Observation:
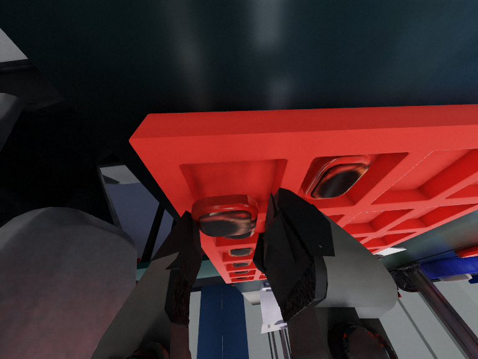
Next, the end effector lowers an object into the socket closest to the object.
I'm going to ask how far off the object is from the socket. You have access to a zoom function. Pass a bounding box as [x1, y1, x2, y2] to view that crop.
[70, 70, 310, 310]
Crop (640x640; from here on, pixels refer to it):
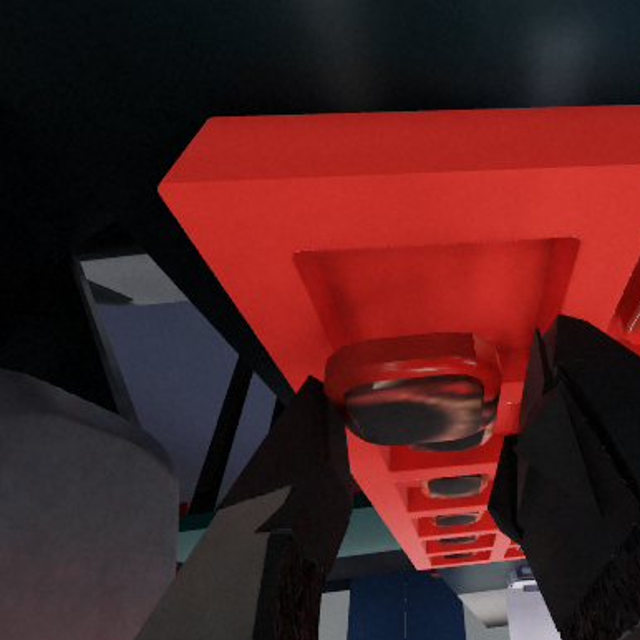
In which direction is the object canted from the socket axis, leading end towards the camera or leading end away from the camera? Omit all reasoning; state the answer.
Towards
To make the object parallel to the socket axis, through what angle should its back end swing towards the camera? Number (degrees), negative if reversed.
4
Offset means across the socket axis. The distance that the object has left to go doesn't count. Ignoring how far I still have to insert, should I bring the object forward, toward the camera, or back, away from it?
I should bring it forward.
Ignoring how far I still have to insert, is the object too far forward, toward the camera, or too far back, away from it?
It's too far back.
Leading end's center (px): (417, 374)
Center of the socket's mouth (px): (445, 332)
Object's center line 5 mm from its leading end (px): (418, 396)
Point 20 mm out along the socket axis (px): (453, 417)
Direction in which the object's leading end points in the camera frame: [-0.10, -0.79, 0.61]
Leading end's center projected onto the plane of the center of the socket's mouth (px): (416, 341)
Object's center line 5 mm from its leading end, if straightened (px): (418, 396)
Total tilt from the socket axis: 4°
